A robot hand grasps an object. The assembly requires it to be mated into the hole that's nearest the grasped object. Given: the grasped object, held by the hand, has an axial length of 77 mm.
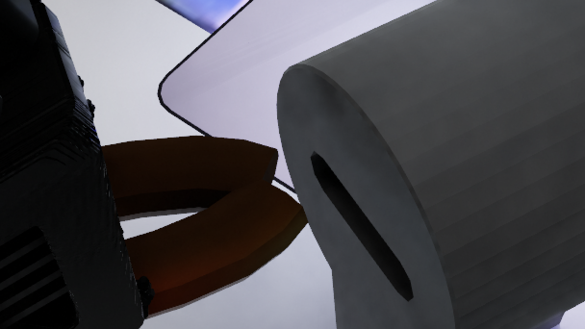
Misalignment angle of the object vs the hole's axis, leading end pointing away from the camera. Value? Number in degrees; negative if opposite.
-1
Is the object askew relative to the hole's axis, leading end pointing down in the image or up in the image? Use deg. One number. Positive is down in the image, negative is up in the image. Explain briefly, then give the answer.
Leading end at [293, 188]
20 mm back along its center line: [186, 214]
If it were straight, that would be at [195, 235]
The difference has a component of 22.7 px up in the image
At about 5.67 px/mm, that's 22.7 / 5.67 = 4.0 mm
Its rear end leans asin(4.0 / 20) = 12° that way, so its leading end points down in the image
Answer: +12
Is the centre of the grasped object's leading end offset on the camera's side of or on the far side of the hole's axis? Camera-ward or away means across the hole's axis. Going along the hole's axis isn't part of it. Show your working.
Leading end at [293, 188], hole at [360, 224]
Gap along the axis ≈ 12.4 mm
Pushed straight in, it lands at [352, 159]
Its miss has a component of 21.4 px towards the camera
Scale that way ≈ 1.69 px/mm
Offset = 21.4 / 1.69 = 12.7 mm
Answer: Camera's side
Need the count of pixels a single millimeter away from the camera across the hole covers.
1.6
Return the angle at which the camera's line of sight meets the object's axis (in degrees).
76°
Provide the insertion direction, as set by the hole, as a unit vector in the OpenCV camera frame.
[0.87, -0.42, 0.27]
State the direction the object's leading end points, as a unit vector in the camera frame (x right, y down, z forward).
[0.94, -0.23, 0.24]
